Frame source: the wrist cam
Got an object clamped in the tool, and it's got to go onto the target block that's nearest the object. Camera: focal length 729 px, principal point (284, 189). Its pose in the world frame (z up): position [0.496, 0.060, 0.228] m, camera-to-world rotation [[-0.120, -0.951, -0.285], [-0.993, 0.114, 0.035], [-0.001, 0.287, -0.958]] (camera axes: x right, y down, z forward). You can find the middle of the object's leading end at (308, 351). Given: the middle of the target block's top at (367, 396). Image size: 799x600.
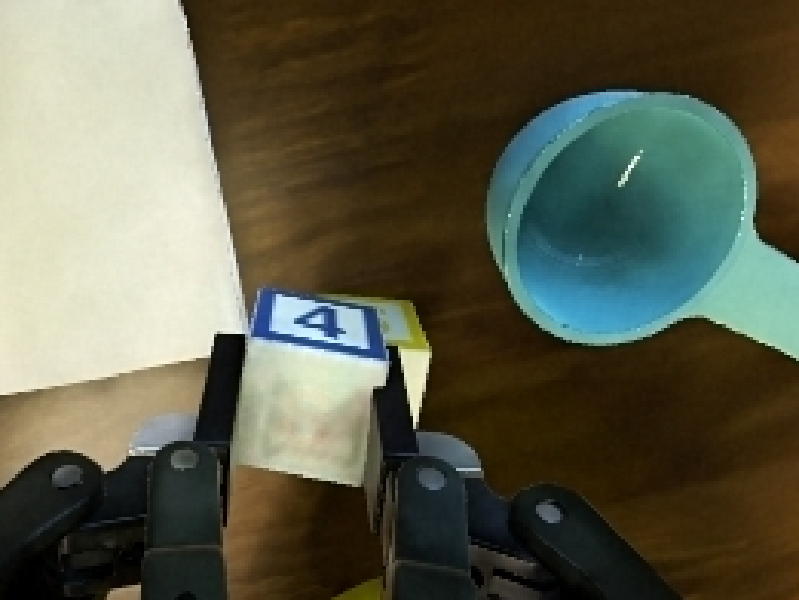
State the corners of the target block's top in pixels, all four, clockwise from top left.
(316, 340), (432, 350), (414, 450), (303, 440)
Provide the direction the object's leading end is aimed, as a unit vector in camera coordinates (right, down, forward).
[0.03, -0.21, 0.98]
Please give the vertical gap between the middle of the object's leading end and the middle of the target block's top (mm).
2.3 mm
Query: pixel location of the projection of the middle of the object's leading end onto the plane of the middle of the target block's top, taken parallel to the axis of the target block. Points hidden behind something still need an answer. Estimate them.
(307, 347)
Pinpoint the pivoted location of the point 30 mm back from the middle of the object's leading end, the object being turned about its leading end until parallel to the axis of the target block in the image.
(312, 422)
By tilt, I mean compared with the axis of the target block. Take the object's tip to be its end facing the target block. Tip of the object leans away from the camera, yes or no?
Yes
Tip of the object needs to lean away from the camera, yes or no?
No
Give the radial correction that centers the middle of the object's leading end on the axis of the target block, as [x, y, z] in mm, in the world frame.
[-16.1, -13.7, 0.0]
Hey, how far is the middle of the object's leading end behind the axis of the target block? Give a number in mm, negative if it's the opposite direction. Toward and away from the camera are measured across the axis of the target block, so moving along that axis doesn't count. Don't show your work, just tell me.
-16.3
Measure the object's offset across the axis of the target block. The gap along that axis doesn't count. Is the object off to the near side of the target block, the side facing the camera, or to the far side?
near
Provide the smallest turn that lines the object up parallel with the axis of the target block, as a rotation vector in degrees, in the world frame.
[1, -5, 0]
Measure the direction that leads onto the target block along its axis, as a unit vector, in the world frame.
[0.00, 0.00, -1.00]
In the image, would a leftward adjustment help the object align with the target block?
No
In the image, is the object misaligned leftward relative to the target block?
Yes
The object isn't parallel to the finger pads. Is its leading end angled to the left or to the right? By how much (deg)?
0 deg
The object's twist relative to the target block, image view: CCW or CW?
CW
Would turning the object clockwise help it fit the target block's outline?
No.
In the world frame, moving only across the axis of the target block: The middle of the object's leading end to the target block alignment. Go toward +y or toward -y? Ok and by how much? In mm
-y, 13.7 mm
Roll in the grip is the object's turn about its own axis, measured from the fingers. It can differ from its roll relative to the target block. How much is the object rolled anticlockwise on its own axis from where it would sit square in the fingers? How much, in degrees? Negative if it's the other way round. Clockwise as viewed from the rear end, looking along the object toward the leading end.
-6
